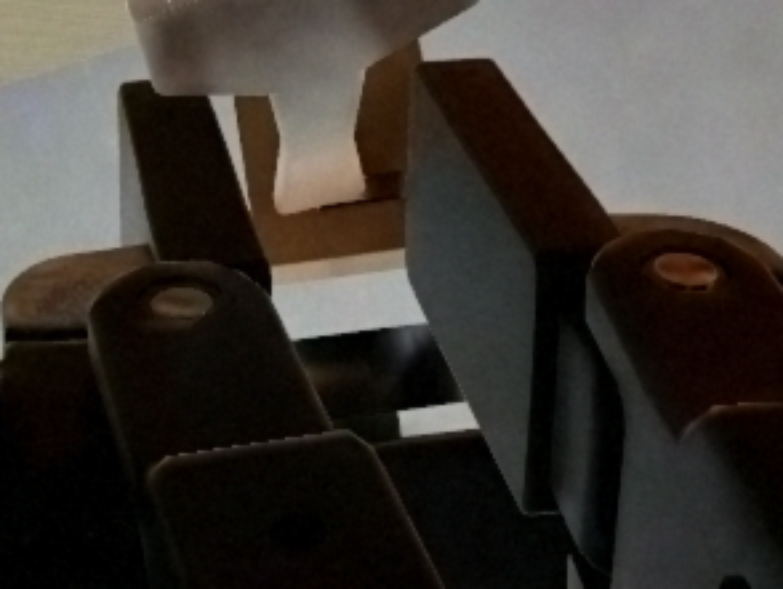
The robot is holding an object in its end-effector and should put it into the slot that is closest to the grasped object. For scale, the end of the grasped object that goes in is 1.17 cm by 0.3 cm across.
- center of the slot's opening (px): (359, 190)
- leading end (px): (319, 194)
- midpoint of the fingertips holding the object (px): (305, 167)
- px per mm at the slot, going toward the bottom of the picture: 7.7
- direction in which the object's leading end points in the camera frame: [0.15, 0.20, 0.97]
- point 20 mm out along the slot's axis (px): (358, 173)
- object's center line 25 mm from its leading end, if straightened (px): (313, 173)
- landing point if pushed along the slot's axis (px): (319, 196)
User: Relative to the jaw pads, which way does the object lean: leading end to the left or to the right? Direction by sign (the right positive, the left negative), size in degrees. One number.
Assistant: 10
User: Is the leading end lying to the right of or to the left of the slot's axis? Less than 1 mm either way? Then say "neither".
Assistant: left
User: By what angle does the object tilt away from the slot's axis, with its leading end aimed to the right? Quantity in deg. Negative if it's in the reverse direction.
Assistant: -1
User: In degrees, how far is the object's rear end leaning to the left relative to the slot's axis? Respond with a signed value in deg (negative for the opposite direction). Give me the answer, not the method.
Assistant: -1
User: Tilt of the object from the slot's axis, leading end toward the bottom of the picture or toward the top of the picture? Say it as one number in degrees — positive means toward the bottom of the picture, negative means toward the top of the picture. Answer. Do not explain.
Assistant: 0
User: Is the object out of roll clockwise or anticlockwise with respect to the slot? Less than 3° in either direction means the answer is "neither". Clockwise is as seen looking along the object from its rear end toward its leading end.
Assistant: anticlockwise
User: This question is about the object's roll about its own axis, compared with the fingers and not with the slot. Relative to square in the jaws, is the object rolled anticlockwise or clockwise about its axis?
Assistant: anticlockwise
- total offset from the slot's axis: 5.2 mm
